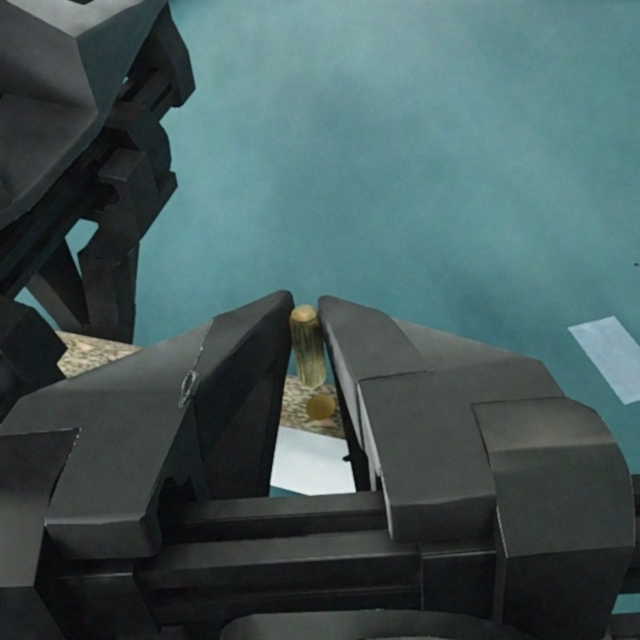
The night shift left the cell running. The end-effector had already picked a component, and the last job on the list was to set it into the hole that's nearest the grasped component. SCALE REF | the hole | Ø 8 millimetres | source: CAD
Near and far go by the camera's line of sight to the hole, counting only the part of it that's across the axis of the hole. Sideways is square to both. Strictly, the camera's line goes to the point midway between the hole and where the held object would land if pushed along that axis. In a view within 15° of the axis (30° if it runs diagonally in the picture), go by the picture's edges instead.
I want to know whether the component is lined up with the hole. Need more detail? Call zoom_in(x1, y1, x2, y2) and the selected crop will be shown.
zoom_in(210, 270, 370, 430)
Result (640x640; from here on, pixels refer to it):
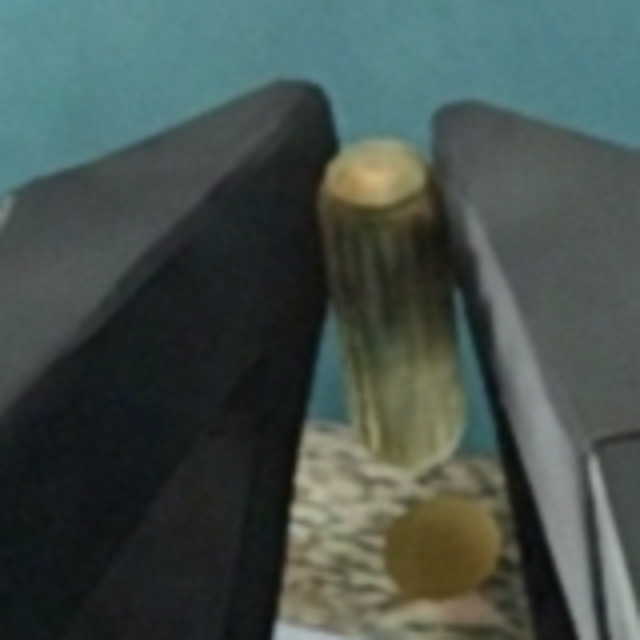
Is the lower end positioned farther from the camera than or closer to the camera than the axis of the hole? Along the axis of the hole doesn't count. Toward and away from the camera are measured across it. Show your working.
Lower end at (411, 438), hole at (440, 548)
Gap along the axis ≈ 3.9 mm
Pushed straight in, it lands at (424, 468)
Its miss has a component of 80.4 px farther from the camera
Scale that way ≈ 12.48 px/mm
Offset = 80.4 / 12.48 = 6.4 mm
=> Farther
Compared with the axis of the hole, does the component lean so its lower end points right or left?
Left
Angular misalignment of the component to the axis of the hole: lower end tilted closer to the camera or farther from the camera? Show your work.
Lower end at (411, 438)
20 mm back along its center line: (384, 225)
If it were straight, that would be at (338, 267)
The difference has a component of 24.1 px farther from the camera
At about 12.64 px/mm, that's 24.1 / 12.64 = 1.9 mm
Its top leans asin(1.9 / 20) = 5° that way, so its lower end points closer to the camera
=> Closer
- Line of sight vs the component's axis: 41 deg
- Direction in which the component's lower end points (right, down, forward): [0.08, 0.72, 0.68]
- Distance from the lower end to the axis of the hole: 6.5 mm
